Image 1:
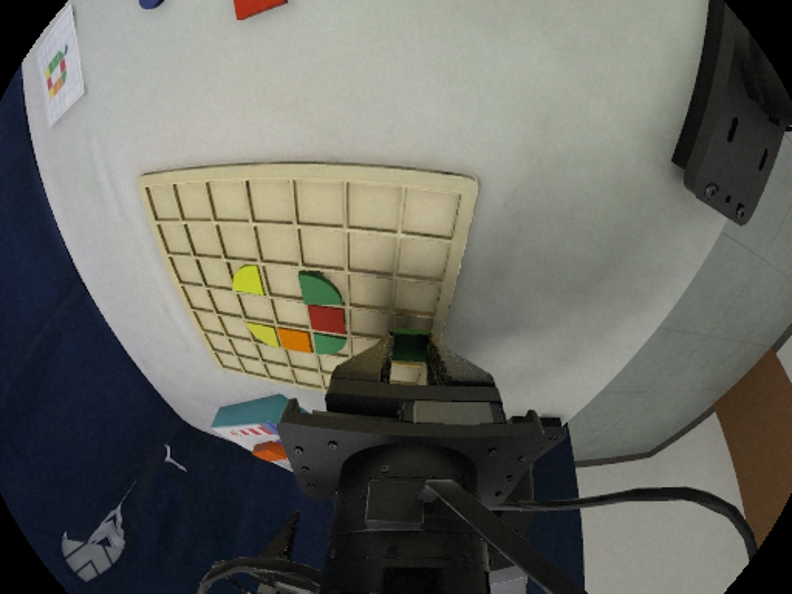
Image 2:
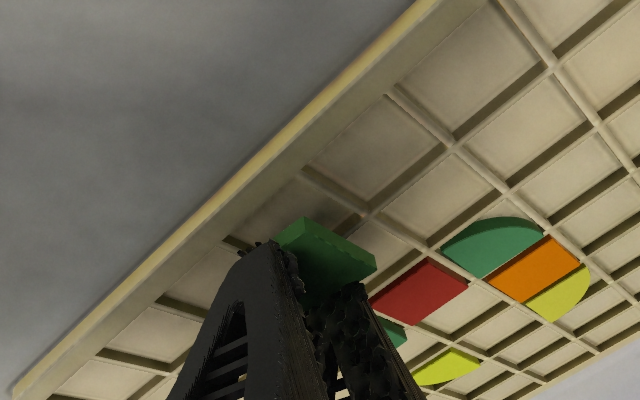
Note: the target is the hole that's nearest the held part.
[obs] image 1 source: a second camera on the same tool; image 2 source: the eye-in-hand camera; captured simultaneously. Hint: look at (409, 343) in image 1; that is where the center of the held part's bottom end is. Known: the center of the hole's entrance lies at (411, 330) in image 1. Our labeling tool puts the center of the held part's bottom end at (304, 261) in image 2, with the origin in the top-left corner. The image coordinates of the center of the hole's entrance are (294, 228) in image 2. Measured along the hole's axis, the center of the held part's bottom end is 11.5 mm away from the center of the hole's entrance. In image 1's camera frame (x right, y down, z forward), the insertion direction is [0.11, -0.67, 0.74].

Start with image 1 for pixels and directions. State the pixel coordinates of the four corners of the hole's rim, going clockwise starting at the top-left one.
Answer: (392, 314), (434, 319), (428, 345), (390, 340)
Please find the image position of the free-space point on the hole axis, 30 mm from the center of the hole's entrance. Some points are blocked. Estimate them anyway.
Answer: (407, 365)
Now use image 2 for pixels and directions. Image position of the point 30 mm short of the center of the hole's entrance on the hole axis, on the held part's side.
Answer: (321, 322)
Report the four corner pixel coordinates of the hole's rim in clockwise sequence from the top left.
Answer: (220, 240), (293, 174), (363, 217), (294, 273)
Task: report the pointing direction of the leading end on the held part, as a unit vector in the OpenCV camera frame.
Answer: [-0.11, -0.74, 0.67]
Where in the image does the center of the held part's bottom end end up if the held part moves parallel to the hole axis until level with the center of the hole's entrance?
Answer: (294, 228)
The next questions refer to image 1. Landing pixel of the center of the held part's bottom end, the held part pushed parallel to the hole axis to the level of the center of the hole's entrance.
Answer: (411, 330)
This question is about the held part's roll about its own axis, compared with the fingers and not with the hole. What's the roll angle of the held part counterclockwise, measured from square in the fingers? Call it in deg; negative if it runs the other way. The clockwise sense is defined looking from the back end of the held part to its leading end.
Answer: -1
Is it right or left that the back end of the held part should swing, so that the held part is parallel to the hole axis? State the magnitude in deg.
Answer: Left, 3 deg
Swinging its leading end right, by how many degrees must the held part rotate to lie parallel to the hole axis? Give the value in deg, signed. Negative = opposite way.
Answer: +3
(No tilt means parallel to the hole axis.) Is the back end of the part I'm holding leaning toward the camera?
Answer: Yes.
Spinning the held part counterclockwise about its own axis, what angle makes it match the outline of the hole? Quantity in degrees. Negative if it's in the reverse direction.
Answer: -1
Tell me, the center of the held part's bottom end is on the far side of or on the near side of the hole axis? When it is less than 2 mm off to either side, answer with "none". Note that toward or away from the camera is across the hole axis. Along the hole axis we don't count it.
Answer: none
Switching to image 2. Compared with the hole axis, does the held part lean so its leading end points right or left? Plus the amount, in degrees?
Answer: Right, 8 deg
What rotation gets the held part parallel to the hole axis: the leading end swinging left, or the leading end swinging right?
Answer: Left
